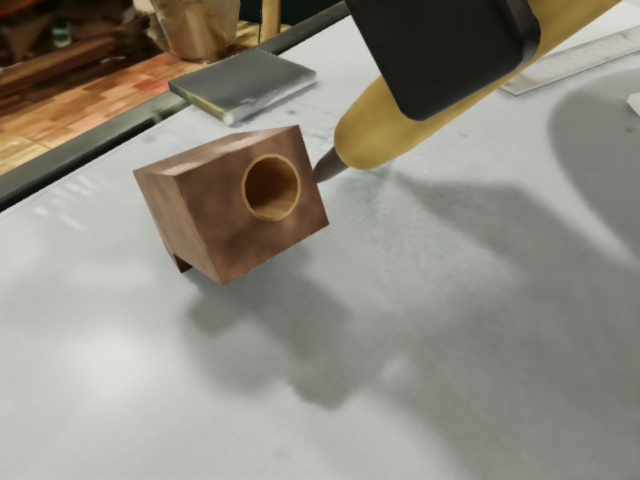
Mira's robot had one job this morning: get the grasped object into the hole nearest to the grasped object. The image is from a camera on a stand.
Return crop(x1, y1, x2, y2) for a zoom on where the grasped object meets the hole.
crop(200, 50, 450, 300)
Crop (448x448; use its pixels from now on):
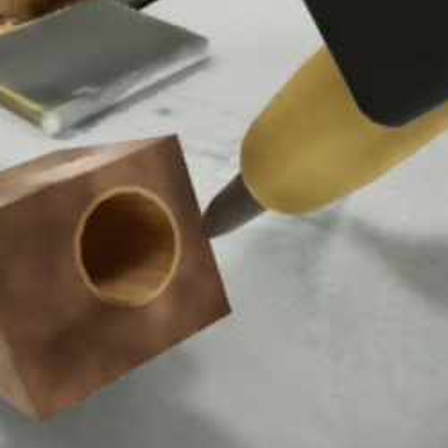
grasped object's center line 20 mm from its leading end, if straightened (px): (295, 233)
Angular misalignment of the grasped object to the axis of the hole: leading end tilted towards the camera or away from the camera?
away
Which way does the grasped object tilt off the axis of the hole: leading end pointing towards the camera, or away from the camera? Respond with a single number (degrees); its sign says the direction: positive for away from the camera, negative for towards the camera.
+4
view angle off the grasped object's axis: 39°
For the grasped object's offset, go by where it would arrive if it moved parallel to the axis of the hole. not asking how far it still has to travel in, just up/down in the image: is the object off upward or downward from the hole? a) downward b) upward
b
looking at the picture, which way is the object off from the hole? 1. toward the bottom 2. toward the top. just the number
2
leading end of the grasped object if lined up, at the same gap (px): (161, 250)
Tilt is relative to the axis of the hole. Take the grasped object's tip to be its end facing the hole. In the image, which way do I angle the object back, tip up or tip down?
Tip up
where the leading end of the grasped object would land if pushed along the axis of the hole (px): (173, 226)
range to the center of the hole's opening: 11.4 cm
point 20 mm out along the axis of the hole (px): (201, 255)
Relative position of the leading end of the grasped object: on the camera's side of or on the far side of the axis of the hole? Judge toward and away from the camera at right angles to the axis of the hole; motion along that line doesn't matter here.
far side
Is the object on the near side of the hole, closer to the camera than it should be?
No
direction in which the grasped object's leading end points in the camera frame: [-0.51, 0.27, 0.82]
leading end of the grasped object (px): (207, 228)
